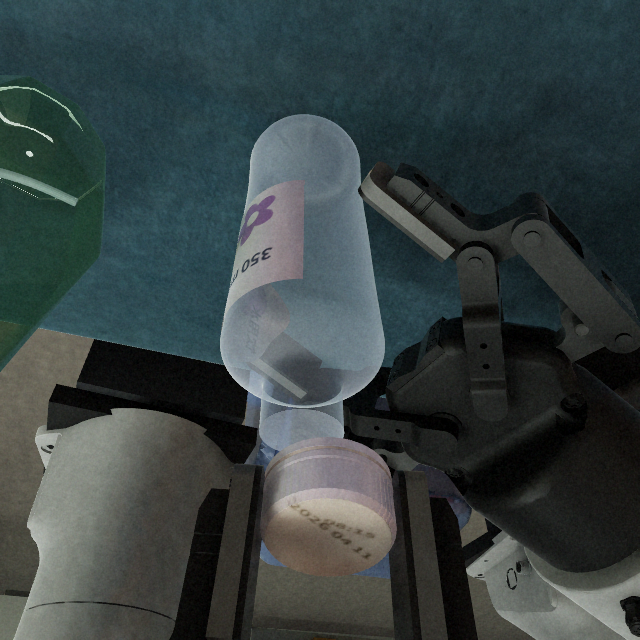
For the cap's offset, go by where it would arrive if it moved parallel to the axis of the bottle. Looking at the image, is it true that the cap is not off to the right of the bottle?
No

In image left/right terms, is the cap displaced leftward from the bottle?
No

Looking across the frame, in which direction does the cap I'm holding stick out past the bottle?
To the right.

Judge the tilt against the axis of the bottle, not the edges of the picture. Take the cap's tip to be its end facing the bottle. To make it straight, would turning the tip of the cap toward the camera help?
Yes

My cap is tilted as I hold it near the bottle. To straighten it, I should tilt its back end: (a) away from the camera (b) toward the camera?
a

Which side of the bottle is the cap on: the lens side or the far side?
the lens side

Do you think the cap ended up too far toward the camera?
Yes
